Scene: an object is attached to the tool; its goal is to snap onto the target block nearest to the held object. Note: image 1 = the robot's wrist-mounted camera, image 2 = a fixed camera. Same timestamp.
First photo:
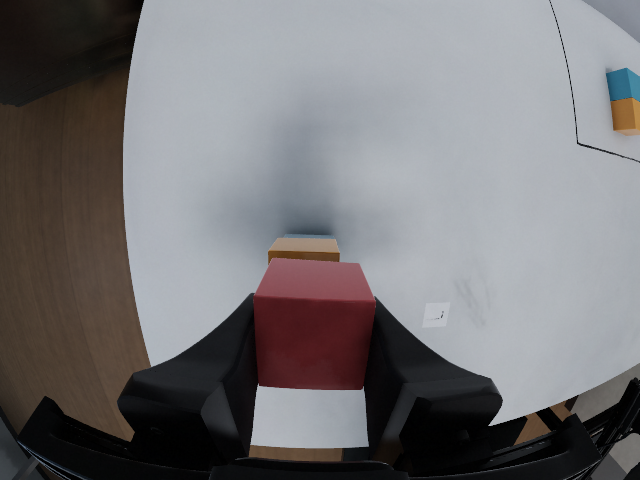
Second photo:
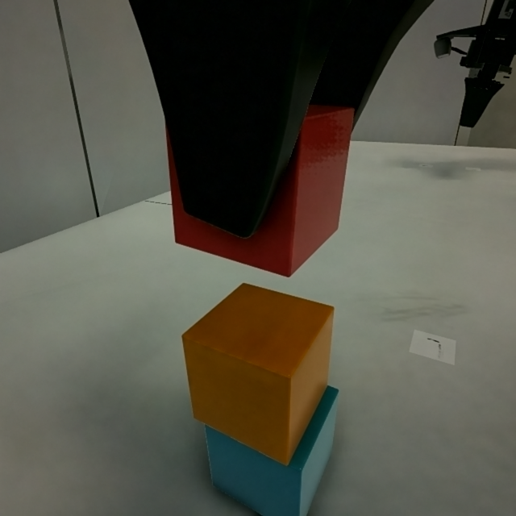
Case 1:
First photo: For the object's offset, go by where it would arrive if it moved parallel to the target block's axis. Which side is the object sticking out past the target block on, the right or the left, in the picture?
right

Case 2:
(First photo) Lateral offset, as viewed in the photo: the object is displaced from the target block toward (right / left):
Right

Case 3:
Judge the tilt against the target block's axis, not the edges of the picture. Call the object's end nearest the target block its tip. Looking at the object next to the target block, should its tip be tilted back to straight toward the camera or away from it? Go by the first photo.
Its tip should be tilted back away from the camera.

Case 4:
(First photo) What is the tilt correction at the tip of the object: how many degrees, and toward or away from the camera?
3° away from the camera

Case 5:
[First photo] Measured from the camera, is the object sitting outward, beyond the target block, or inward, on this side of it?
Inward

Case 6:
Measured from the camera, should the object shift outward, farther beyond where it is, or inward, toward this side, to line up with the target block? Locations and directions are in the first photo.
Outward

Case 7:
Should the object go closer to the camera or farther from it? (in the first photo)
Farther
